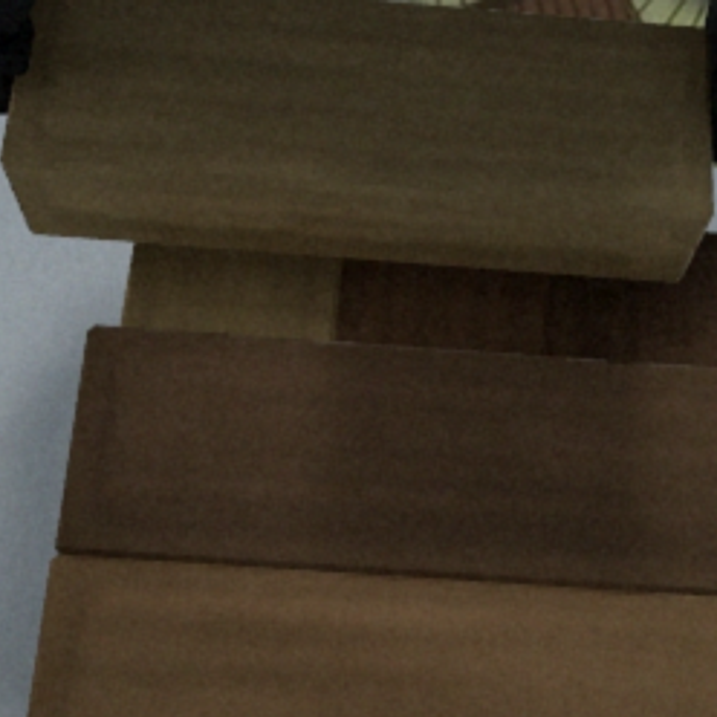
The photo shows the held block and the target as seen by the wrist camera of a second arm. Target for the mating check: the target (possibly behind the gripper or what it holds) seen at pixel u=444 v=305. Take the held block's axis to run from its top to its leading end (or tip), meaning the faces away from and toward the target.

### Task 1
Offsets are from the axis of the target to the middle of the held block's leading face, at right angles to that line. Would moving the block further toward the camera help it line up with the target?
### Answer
Yes
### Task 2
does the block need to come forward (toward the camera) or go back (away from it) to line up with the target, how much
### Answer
forward, 13.7 mm
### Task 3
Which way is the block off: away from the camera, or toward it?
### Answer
away
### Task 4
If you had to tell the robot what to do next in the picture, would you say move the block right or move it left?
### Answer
I'd say move it right.
